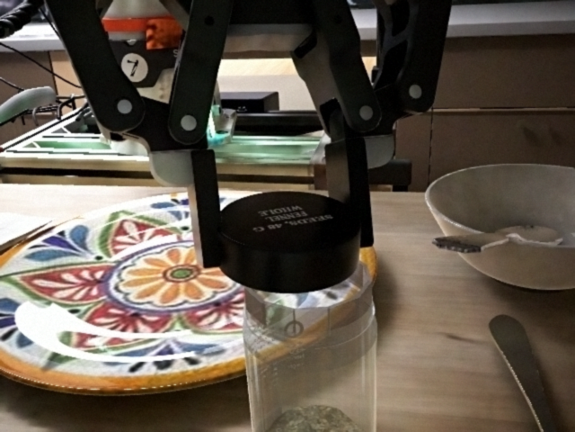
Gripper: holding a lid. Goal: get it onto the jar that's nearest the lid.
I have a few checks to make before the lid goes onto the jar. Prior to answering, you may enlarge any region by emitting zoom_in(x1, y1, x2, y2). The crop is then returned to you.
zoom_in(180, 110, 470, 400)
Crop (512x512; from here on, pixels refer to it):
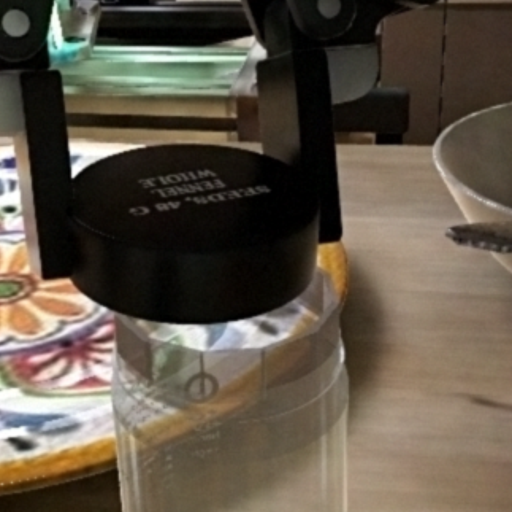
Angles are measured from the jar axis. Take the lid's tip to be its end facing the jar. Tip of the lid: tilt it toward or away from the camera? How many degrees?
Toward, 2°
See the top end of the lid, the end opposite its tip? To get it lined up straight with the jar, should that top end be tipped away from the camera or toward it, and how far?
Away from the camera, 2 degrees.
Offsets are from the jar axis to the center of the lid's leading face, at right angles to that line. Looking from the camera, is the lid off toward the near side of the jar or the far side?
Far side
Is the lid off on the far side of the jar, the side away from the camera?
Yes
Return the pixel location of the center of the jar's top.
[225, 293]
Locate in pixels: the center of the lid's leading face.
[190, 256]
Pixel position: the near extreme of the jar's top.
[230, 354]
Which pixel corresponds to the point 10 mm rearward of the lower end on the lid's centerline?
[191, 208]
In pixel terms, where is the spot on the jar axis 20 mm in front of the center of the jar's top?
[221, 193]
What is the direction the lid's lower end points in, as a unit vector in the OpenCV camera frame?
[-0.01, 0.91, 0.42]
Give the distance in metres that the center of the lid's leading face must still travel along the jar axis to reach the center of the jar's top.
0.005 m
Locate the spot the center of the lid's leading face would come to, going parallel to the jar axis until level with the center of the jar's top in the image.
[191, 278]
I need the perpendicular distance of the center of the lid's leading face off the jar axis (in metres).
0.009 m
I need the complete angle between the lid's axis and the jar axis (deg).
4 degrees
